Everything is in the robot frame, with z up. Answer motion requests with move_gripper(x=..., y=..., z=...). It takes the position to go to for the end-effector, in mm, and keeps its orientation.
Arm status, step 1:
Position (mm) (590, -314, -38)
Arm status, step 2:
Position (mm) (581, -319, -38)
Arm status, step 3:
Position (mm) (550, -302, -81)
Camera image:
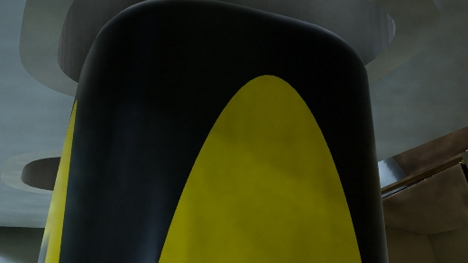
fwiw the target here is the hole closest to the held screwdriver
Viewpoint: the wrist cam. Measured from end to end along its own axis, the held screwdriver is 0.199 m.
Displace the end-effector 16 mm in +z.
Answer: move_gripper(x=550, y=-302, z=-65)
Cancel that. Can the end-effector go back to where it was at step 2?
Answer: move_gripper(x=581, y=-319, z=-38)
